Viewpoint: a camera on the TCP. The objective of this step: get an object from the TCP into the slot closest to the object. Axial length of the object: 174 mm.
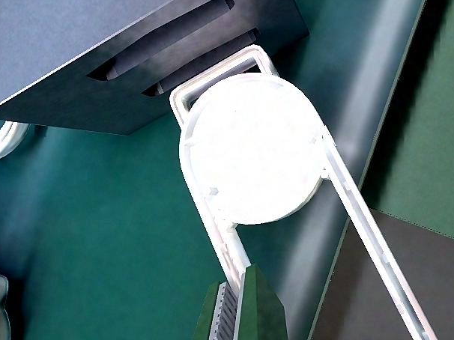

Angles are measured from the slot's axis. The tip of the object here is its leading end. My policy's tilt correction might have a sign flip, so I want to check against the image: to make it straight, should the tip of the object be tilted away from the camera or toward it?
The tip should be tilted toward the camera.

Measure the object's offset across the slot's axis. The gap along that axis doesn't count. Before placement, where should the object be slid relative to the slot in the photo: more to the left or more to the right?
It should be slid more to the left.

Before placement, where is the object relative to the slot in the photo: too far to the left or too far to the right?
It's too far to the right.

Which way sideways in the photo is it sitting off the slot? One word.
right
